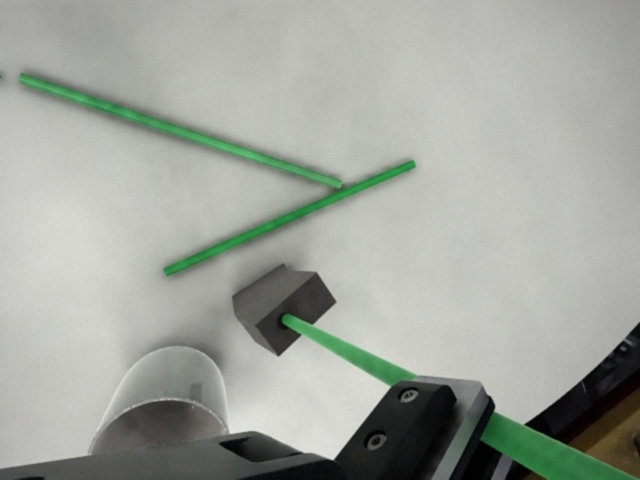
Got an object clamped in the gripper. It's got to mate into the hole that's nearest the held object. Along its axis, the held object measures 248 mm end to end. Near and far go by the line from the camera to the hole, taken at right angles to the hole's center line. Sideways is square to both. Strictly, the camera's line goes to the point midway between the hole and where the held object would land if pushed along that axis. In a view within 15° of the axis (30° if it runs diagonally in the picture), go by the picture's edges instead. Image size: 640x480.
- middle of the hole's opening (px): (284, 321)
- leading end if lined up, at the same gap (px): (286, 321)
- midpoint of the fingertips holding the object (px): (466, 410)
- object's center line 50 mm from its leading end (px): (311, 332)
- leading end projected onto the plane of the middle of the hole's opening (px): (285, 318)
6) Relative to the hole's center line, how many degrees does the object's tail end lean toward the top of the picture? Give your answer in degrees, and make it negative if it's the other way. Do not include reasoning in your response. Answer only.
-2
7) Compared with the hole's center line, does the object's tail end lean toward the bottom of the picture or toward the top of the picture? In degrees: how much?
down, 2 degrees
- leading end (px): (287, 319)
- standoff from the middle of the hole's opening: 3.0 mm
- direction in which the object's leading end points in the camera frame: [-0.37, 0.06, 0.93]
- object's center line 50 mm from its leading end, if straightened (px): (320, 331)
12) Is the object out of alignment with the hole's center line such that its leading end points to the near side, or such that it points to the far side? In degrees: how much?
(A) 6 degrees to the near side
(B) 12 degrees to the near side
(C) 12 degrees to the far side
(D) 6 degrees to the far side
D
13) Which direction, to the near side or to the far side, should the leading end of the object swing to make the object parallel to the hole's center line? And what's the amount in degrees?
near side, 6 degrees
